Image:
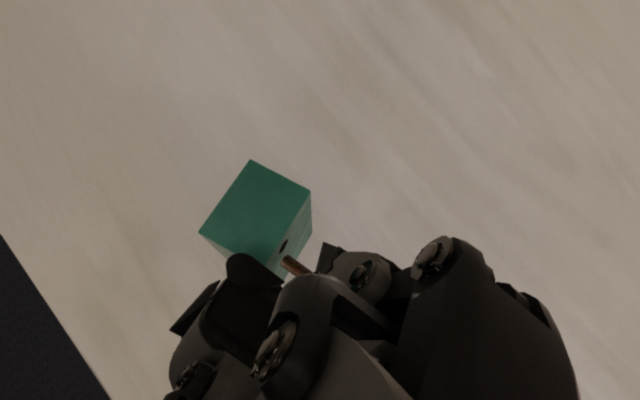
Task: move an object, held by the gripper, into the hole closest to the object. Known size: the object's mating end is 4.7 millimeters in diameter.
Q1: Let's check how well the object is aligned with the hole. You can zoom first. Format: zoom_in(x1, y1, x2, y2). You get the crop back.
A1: zoom_in(230, 200, 330, 300)
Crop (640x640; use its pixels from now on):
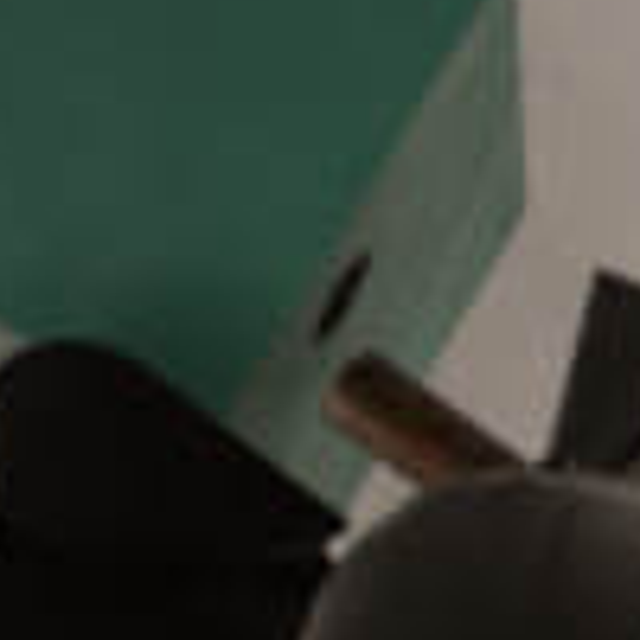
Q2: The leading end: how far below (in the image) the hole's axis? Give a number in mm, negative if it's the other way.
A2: 4
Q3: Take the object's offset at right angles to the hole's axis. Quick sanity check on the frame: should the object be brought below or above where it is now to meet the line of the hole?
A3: Above
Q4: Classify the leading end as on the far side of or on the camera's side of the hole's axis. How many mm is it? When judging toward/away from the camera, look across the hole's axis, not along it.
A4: 1 mm to the camera's side
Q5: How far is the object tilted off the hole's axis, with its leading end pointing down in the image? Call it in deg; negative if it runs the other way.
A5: -6
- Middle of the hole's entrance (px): (342, 297)
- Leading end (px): (343, 380)
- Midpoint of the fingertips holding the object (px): (599, 502)
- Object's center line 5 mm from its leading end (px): (411, 430)
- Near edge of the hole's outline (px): (334, 292)
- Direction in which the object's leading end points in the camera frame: [-0.81, -0.53, 0.25]
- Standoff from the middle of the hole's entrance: 3 mm
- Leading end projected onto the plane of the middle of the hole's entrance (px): (304, 358)
